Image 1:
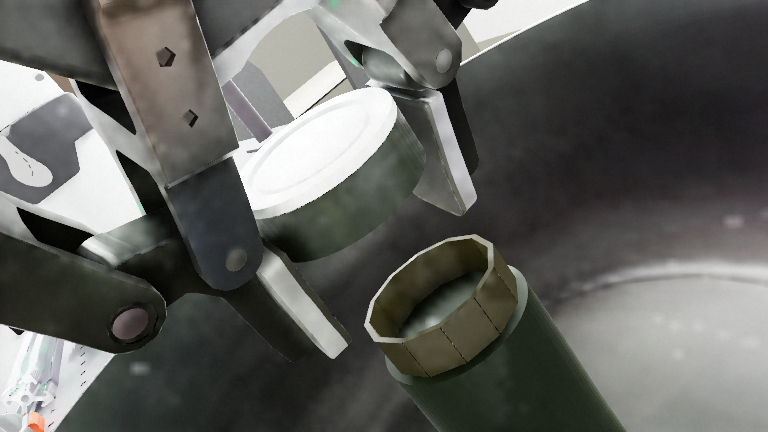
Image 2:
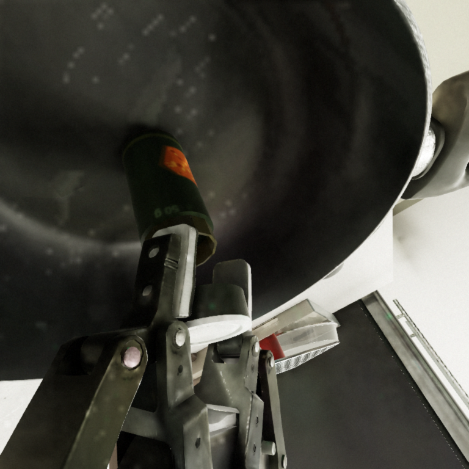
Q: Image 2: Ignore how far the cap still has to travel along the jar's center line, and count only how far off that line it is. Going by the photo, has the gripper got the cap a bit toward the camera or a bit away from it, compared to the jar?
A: A bit toward the camera, 2.4 mm.
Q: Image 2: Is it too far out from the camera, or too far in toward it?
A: Too far in toward the camera, 2.4 mm.
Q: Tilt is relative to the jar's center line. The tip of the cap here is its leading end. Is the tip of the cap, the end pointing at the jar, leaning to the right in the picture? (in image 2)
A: Yes
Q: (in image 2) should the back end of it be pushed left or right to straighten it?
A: right
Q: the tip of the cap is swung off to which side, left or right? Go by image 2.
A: right
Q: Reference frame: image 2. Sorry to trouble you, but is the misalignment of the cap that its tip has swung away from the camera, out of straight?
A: No
